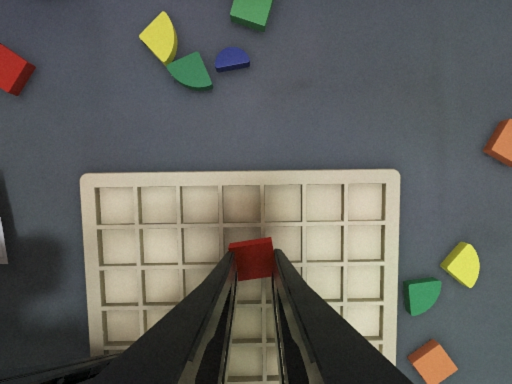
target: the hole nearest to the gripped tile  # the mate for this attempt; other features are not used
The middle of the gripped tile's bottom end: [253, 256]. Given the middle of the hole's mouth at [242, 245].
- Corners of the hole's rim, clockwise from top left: [223, 227], [260, 226], [261, 263], [224, 264]
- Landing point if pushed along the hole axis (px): [254, 246]
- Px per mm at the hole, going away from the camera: 1.4
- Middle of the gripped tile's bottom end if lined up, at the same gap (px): [240, 255]
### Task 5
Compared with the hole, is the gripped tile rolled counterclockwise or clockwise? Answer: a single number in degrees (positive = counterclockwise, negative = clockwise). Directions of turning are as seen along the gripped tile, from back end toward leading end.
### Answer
10
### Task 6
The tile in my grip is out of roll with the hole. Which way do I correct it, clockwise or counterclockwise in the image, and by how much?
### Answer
Clockwise, by 10°.
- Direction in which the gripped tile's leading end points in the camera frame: [0.00, -0.33, 0.94]
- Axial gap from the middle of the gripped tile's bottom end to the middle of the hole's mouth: 16.3 mm
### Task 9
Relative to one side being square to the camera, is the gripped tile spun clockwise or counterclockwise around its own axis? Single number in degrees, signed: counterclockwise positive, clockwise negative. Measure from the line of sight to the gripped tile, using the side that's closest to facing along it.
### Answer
11
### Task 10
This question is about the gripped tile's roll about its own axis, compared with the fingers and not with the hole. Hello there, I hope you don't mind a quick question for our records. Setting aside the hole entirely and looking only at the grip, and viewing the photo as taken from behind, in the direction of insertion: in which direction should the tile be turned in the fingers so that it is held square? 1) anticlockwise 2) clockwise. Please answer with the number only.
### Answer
2
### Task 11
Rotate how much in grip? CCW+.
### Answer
-11°
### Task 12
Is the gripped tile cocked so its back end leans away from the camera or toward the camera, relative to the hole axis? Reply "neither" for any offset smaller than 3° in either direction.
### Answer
Away
